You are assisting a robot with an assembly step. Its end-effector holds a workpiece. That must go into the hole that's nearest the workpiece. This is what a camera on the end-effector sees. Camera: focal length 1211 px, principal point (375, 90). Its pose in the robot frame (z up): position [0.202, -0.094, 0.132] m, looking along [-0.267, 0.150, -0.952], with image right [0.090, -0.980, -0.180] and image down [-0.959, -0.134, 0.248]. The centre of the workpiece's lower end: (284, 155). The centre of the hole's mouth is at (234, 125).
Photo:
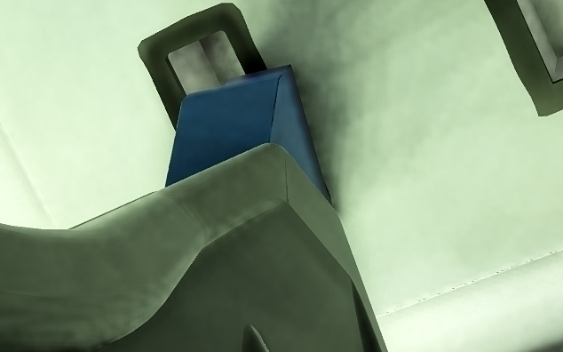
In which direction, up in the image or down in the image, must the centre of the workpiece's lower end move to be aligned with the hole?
Up
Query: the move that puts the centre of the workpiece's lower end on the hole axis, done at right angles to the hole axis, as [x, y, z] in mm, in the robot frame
[2.1, 5.8, 0.0]
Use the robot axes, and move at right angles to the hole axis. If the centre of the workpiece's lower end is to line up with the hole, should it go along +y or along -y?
+y
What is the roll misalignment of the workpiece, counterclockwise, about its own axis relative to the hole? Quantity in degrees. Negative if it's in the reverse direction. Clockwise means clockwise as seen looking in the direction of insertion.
-11
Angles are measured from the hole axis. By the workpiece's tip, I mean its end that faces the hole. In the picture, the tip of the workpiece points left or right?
left
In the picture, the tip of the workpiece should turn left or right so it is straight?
right
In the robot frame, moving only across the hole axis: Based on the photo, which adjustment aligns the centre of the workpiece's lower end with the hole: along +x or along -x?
+x
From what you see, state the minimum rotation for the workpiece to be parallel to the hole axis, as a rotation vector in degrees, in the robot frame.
[-4, 1, 0]
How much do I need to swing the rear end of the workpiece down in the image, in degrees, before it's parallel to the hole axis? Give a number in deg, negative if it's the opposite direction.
-1
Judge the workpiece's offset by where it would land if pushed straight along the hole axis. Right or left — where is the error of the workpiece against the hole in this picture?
Right
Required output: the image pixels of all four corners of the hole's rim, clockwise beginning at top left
(162, 55), (224, 28), (305, 195), (243, 219)
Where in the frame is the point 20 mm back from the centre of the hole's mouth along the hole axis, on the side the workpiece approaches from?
(168, 188)
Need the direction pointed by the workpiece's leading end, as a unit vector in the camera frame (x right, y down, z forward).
[0.11, -0.27, 0.96]
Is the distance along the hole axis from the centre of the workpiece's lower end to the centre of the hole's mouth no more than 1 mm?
Yes
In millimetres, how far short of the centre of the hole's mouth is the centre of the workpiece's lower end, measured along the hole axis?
0.9 mm
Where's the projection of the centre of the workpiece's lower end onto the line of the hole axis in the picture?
(231, 128)
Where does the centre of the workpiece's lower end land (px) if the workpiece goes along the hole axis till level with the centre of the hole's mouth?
(286, 152)
